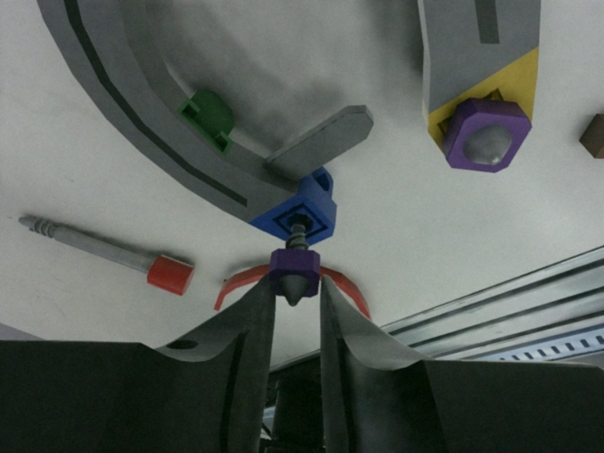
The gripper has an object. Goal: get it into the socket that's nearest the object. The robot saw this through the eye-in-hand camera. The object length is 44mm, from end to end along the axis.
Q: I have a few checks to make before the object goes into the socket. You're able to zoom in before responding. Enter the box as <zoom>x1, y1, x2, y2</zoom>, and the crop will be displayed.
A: <zoom>230, 190, 330, 290</zoom>
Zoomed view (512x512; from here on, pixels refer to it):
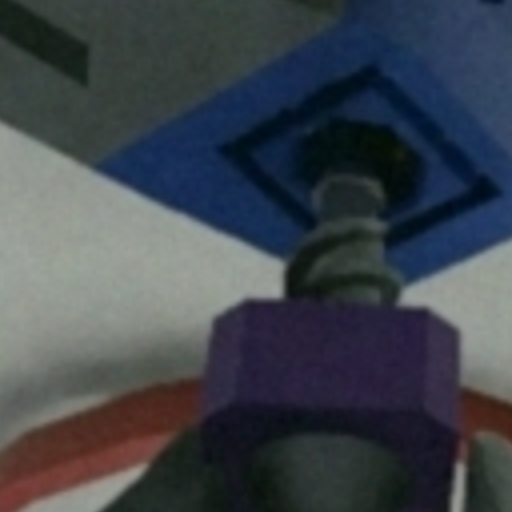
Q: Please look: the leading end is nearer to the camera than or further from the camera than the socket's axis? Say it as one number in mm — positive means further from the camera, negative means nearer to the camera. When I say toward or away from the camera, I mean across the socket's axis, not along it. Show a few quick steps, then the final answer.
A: Leading end at (350, 178), socket at (357, 171)
Gap along the axis ≈ 0.5 mm
Pushed straight in, it lands at (350, 175)
Its miss has a component of 4.6 px further from the camera
Scale that way ≈ 7.3 px/mm
Offset = 4.6 / 7.3 = 0.6 mm
Final answer: 0.6
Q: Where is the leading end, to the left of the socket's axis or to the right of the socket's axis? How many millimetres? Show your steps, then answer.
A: Leading end at (350, 178), socket at (357, 171)
Gap along the axis ≈ 0.5 mm
Pushed straight in, it lands at (350, 175)
Its miss has a component of 5.4 px to the left
Scale that way ≈ 10.29 px/mm
Offset = 5.4 / 10.29 = 0.5 mm
Final answer: left, 0.5 mm
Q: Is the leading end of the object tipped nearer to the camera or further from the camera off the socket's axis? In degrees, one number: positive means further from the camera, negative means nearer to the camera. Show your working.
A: If it were straight, the object would be seen about 45° from end-on
It's seen about 47° from end-on
Its rear end leans 47 - 45 = 2° further from the camera, so its leading end points nearer to the camera
Final answer: -2
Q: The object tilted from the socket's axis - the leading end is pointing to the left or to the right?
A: left
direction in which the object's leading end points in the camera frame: [0.05, -0.74, 0.68]
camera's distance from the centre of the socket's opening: 15.8 cm
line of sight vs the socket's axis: 45°
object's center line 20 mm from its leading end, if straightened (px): (318, 337)
